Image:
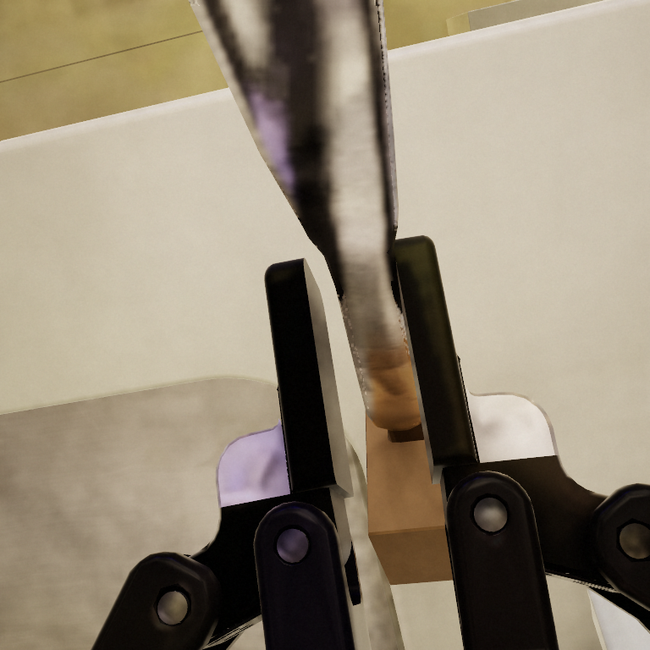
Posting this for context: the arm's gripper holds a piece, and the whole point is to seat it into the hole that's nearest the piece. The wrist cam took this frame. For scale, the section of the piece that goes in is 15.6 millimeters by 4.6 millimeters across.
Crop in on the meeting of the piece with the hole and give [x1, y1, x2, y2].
[250, 210, 500, 460]
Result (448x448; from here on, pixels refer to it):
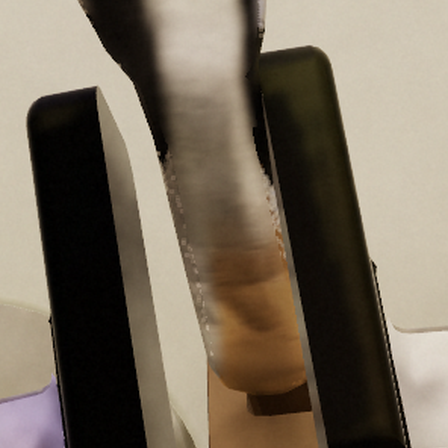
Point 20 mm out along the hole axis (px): [279, 325]
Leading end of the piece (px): [269, 385]
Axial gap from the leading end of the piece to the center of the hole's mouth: 4.4 mm
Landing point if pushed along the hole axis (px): [273, 400]
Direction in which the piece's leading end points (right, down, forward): [0.15, 0.37, 0.92]
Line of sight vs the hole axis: 33.0°
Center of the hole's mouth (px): [299, 395]
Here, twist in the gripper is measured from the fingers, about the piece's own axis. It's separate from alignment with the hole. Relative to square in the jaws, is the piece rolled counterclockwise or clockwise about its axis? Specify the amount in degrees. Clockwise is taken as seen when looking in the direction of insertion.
Clockwise, 3.4°
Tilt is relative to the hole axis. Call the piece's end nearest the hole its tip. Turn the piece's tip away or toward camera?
toward
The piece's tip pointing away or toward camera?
away
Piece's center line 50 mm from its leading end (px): [245, 286]
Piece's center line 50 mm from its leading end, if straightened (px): [207, 185]
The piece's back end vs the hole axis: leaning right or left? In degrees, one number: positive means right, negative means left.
1.2
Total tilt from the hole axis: 18.9°
